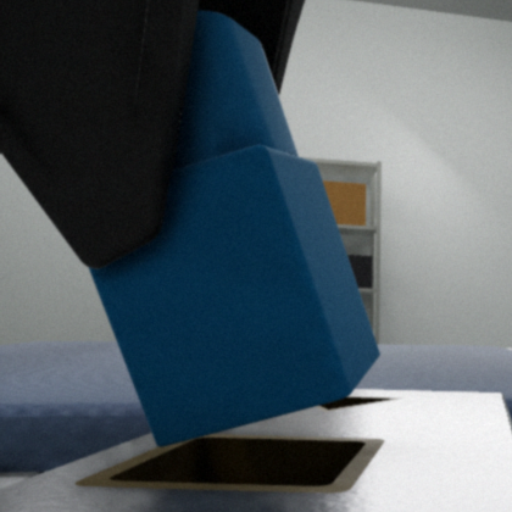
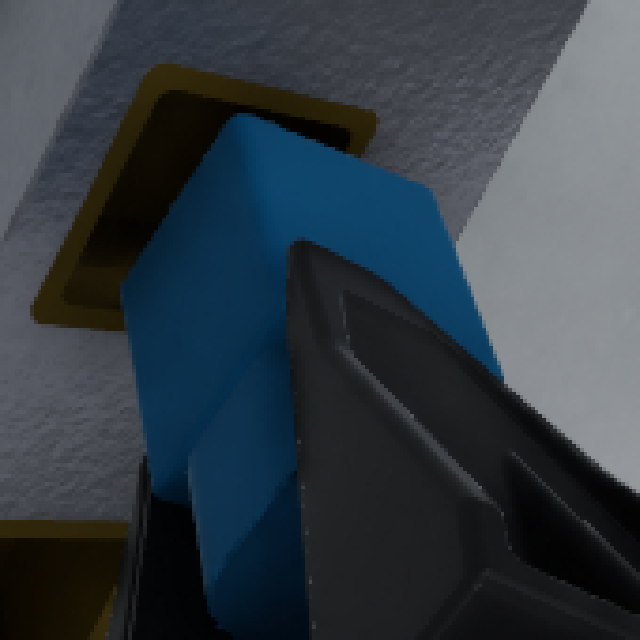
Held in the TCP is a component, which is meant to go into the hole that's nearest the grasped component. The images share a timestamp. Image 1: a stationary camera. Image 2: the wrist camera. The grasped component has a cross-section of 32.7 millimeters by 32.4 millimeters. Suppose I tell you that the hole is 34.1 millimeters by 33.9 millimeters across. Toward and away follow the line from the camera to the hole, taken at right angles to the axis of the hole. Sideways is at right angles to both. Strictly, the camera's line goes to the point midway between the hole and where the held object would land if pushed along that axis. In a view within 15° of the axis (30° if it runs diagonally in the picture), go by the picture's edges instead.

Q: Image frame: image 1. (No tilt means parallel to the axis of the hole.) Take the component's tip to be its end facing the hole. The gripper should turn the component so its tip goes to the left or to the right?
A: So the tip goes to the left.
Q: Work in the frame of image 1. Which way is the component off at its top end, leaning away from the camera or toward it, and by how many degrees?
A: Toward the camera, 2°
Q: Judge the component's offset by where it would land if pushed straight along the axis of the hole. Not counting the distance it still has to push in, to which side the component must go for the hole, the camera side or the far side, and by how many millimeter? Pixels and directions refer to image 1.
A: To the camera side, 2 mm.
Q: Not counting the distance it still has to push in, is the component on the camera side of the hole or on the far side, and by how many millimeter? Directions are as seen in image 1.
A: On the far side, 2 mm.
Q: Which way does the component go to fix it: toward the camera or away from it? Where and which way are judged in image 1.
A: Toward the camera, 2 mm.
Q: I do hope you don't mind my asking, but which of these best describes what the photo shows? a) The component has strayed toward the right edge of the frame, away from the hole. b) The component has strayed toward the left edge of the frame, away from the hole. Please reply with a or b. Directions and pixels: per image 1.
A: a
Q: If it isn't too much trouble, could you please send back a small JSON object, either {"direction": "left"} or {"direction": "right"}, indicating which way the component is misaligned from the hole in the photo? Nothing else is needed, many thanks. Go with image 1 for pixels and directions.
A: {"direction": "right"}
